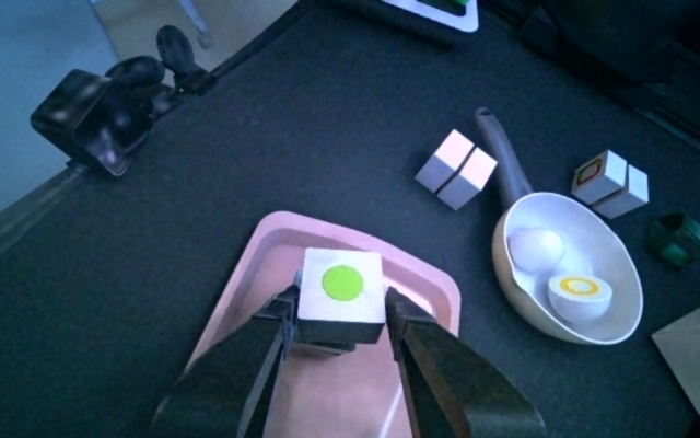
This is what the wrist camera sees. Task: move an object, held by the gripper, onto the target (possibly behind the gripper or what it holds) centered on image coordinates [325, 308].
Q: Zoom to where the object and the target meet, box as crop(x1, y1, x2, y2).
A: crop(260, 200, 420, 360)
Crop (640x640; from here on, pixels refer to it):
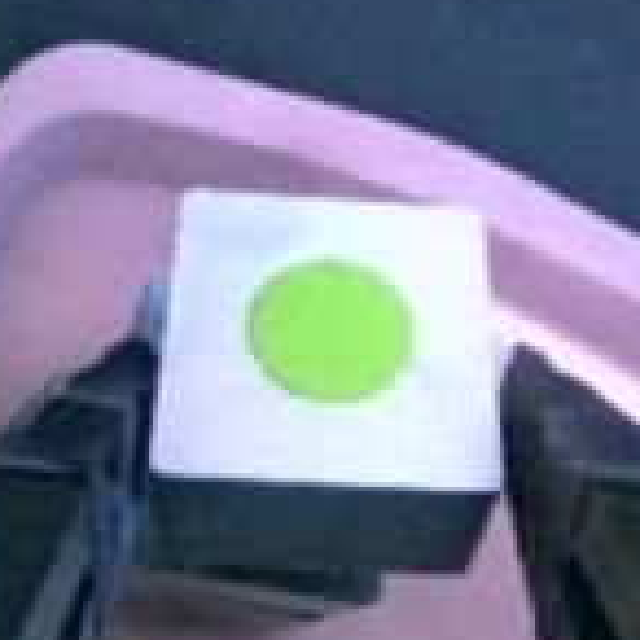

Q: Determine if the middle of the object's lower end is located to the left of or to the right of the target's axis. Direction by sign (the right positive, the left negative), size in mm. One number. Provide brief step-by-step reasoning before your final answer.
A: Leading end at (315, 424), target at (263, 433)
Gap along the axis ≈ 11.7 mm
Pushed straight on, it lands at (294, 441)
Its miss has a component of 31.4 px to the right
Scale that way ≈ 7.55 px/mm
Offset = 31.4 / 7.55 = 4.2 mm
Answer: +4.2

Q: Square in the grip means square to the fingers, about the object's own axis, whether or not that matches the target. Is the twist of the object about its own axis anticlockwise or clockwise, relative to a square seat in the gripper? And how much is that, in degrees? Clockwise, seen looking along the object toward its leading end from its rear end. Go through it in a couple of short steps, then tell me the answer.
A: Across its leading end, its midline runs from (164, 415) to (463, 432)
Square in the fingers, that would run from (164, 416) to (463, 431)
So it's rolled about 0°
Answer: 0°

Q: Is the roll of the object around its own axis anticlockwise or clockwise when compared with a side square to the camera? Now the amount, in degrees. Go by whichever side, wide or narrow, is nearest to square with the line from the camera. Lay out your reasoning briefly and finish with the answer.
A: Across its leading end, its midline runs from (164, 415) to (463, 432)
Square to the camera, that would run from (167, 399) to (463, 448)
So it's rolled about 7° anticlockwise
Answer: 7° anticlockwise

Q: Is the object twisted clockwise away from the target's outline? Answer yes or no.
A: No

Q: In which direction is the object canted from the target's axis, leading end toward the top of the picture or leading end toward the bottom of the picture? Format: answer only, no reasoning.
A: down

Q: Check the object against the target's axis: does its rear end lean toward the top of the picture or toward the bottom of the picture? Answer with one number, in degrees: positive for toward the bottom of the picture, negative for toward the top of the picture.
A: -18

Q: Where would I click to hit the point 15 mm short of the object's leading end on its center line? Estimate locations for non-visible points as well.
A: (326, 358)

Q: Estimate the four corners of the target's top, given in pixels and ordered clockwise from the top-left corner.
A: (150, 268), (415, 325), (383, 609), (87, 558)

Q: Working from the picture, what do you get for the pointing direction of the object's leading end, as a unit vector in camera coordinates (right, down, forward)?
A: [-0.11, 0.69, 0.72]

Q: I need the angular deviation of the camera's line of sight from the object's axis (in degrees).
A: 29

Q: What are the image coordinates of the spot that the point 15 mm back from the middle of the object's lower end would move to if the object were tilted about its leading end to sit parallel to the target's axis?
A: (346, 398)

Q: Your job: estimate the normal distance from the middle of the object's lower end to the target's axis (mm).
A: 4.2
